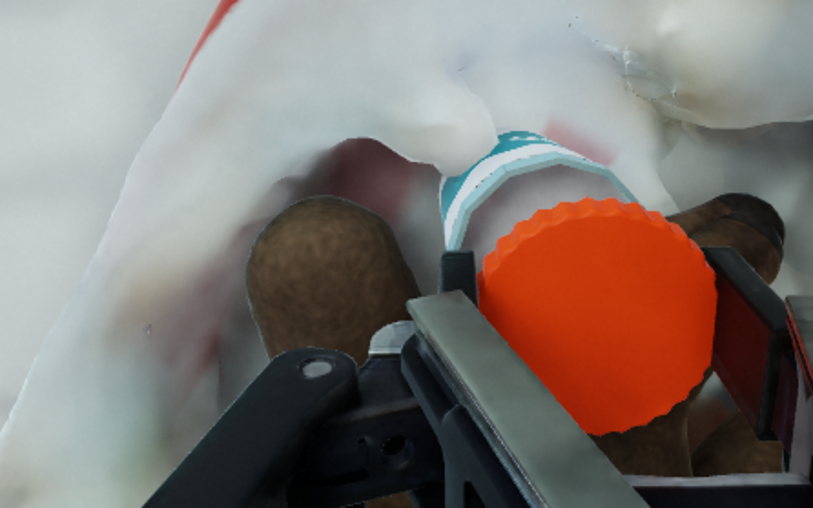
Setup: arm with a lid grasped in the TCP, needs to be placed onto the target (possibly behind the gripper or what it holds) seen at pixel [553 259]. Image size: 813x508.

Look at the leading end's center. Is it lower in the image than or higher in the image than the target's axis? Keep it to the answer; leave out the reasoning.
lower
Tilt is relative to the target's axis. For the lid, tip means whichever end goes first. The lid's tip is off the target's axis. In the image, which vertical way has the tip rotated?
Up
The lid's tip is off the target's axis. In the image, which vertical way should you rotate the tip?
Down
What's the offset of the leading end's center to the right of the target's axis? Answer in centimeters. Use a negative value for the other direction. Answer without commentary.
0.57
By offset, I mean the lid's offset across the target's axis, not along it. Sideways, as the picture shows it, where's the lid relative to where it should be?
Too far right
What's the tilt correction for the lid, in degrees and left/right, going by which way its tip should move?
7° left
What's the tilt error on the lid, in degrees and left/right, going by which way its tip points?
7° right
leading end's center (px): [590, 310]
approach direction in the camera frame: [-0.13, -0.23, 0.96]
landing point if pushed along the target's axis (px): [577, 292]
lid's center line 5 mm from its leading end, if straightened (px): [597, 321]
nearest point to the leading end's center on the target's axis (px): [565, 275]
